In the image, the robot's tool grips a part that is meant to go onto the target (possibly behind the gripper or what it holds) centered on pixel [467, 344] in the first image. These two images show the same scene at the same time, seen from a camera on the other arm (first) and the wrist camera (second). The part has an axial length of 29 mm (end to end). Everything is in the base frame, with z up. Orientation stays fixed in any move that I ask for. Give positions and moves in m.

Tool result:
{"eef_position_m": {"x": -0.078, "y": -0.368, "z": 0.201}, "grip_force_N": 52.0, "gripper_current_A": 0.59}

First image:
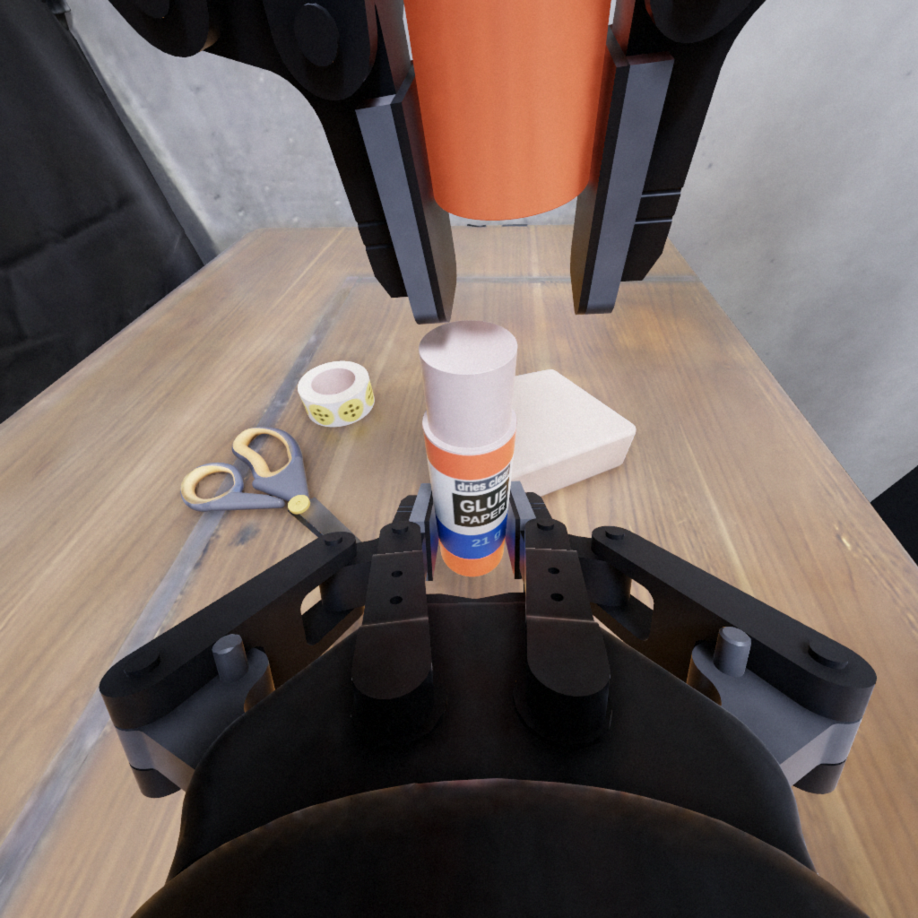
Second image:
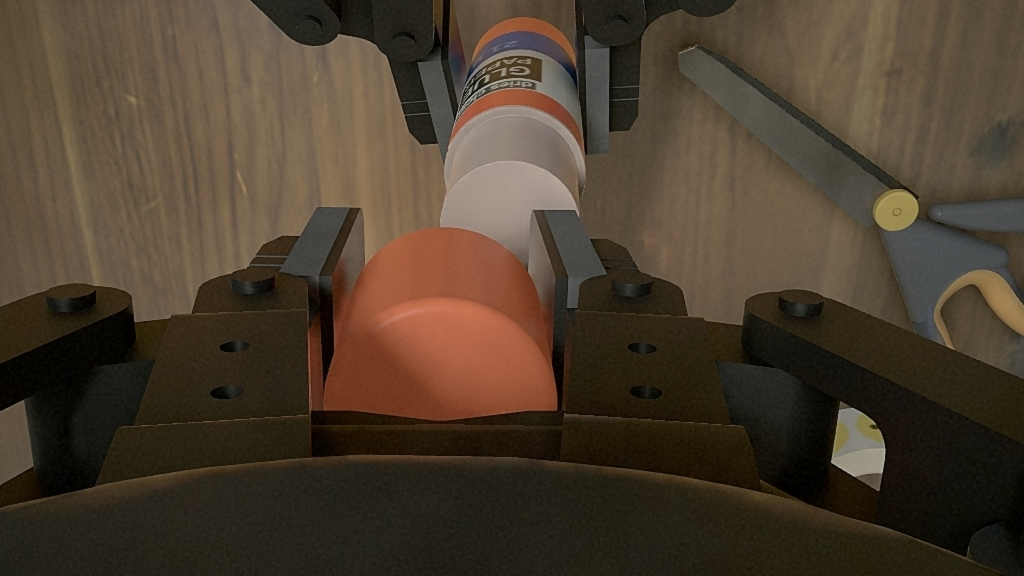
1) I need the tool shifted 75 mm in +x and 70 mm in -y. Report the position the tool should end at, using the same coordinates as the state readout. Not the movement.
{"x": -0.003, "y": -0.438, "z": 0.201}
